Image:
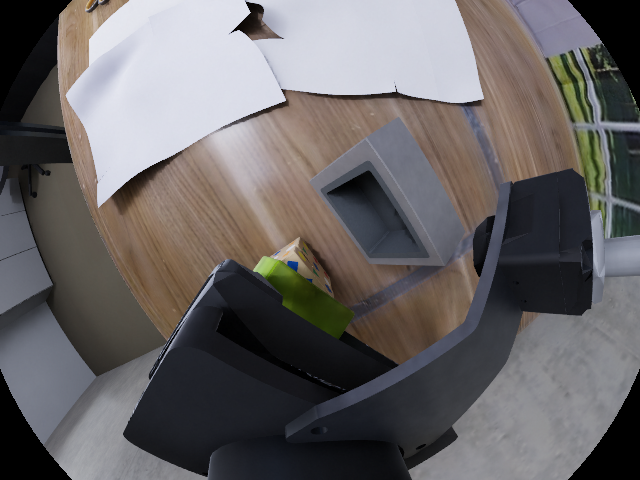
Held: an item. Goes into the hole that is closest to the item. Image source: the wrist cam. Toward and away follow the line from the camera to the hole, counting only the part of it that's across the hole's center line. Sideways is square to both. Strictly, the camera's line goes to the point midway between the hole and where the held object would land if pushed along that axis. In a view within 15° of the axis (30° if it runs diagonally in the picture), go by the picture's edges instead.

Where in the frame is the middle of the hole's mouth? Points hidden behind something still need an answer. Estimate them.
(369, 219)
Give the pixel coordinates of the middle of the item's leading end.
(305, 281)
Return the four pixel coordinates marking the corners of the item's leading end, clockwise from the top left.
(263, 254), (279, 258), (356, 313), (322, 296)
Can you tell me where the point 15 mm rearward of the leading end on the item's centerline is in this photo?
(292, 301)
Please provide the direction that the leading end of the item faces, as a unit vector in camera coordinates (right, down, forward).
[0.55, -0.80, 0.24]
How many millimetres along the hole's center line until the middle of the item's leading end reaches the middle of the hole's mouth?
58 mm
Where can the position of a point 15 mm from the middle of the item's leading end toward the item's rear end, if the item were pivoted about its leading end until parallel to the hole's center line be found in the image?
(288, 297)
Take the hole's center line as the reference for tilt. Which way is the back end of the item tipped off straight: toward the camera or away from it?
The back end is tipped away from the camera.
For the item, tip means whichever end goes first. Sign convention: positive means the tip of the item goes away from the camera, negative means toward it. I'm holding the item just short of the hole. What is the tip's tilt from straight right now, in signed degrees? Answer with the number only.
-7
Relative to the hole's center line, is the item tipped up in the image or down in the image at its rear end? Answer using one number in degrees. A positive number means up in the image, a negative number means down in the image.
-12
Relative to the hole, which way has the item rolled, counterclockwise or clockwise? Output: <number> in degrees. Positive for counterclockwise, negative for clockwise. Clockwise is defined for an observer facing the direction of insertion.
-1
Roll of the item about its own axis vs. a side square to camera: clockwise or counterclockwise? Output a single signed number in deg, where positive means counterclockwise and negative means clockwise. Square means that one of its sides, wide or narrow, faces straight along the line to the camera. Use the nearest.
-20
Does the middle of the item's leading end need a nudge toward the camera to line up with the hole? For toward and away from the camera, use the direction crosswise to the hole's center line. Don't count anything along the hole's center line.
yes
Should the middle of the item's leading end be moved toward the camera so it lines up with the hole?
yes
